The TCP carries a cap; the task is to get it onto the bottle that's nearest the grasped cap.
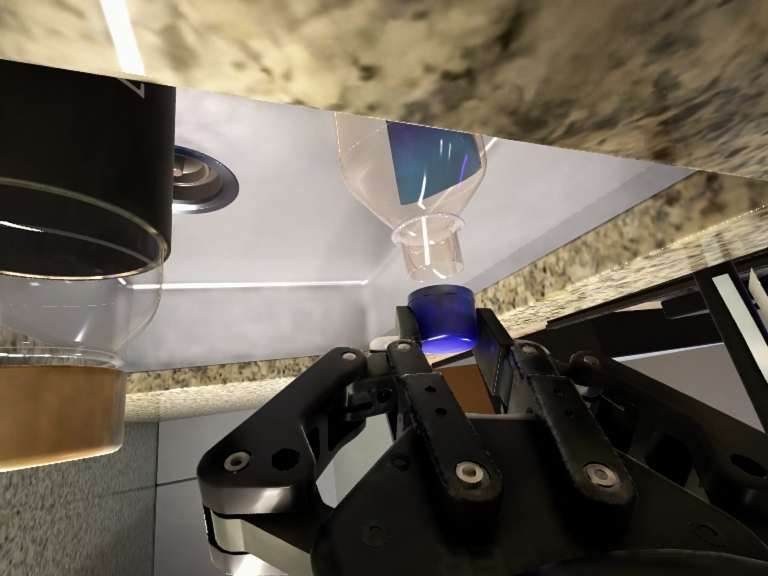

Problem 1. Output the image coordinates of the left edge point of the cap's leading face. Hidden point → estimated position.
[407, 300]
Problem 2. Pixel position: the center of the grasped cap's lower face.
[440, 297]
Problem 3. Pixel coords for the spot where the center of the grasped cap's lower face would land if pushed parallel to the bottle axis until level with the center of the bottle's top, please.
[436, 280]
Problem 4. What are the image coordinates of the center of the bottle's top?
[435, 272]
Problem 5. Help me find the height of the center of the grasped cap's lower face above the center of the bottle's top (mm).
8.2 mm
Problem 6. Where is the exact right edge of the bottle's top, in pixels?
[464, 266]
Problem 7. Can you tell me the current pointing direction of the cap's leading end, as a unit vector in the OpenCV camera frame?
[-0.01, -0.92, 0.40]
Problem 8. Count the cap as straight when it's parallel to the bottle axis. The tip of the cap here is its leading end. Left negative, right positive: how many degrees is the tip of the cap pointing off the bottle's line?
6°
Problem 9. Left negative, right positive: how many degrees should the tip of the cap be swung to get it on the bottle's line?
-6°
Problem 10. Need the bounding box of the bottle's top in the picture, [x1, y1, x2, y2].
[406, 260, 463, 282]
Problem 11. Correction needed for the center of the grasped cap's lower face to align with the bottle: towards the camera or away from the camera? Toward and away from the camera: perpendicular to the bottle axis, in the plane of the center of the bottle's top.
towards
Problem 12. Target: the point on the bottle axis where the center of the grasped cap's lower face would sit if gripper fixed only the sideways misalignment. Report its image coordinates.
[438, 290]
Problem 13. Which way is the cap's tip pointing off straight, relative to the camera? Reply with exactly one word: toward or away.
away
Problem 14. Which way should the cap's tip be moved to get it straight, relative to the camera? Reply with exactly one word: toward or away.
toward
